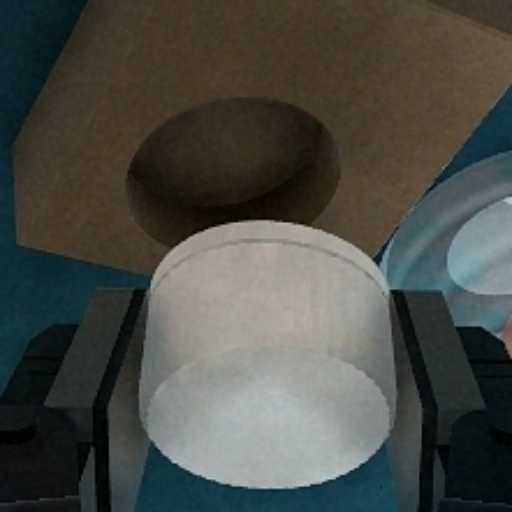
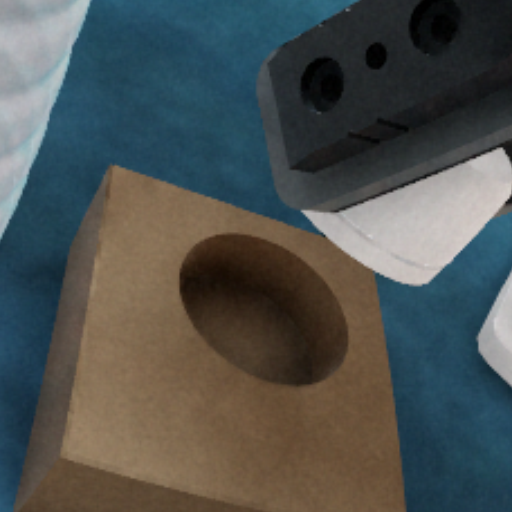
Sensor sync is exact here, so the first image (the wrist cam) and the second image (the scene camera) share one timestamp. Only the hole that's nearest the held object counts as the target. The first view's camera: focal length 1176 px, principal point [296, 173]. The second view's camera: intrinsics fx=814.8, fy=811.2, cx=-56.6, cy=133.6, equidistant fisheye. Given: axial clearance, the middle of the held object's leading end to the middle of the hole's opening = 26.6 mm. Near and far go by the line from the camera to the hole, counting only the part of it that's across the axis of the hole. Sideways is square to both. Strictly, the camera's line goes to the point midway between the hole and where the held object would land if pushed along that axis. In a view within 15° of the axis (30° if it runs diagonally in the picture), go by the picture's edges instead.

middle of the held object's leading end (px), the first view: [269, 299]
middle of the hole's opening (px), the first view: [235, 181]
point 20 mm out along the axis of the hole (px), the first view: [258, 275]
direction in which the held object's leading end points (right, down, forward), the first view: [-0.01, -0.67, 0.74]
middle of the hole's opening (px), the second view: [267, 305]
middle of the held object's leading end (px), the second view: [353, 207]
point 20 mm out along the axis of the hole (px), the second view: [326, 226]
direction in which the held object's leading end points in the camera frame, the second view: [-0.39, 0.72, 0.57]
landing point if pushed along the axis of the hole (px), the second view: [271, 316]
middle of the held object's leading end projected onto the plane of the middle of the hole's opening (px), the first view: [236, 170]
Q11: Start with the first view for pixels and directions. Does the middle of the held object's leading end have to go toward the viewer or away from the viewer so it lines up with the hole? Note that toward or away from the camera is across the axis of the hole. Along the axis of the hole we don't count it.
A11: away
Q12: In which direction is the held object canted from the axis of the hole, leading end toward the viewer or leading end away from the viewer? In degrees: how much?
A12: away, 2 deg
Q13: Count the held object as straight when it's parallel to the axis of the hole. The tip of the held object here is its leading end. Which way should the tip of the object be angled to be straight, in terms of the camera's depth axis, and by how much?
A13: Toward the camera, 2°
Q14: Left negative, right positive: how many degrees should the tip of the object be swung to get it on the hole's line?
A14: -11°
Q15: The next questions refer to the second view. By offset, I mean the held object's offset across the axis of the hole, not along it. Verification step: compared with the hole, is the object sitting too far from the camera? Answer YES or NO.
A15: NO
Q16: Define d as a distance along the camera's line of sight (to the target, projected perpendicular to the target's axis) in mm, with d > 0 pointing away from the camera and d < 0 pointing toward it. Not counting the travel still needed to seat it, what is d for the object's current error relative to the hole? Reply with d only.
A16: -1
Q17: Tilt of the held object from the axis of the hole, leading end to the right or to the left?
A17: left
